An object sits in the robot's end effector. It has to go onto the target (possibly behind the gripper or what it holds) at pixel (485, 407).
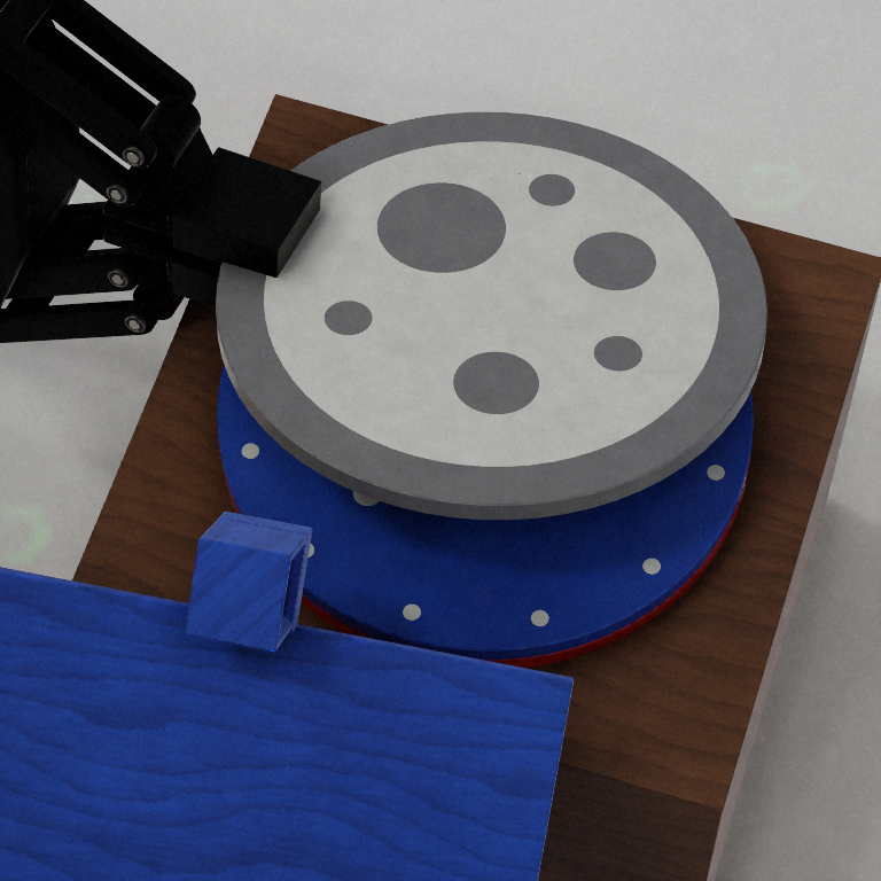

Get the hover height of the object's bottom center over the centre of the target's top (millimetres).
18
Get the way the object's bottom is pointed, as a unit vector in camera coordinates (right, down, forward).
[-0.01, 0.67, 0.74]
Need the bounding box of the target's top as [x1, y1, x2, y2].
[217, 183, 754, 650]
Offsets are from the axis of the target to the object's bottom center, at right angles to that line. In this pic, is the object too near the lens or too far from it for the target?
Too far
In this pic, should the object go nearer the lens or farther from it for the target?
Nearer
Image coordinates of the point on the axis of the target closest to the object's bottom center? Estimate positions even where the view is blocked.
[487, 354]
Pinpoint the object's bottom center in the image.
[491, 313]
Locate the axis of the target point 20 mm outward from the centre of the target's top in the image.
[488, 348]
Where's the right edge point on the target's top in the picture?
[755, 419]
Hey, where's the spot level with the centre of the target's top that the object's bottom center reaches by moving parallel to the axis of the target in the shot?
[488, 367]
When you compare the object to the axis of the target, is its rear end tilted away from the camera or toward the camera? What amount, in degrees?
13.1° away
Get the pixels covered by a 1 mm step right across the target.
5.8
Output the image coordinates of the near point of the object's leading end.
[481, 521]
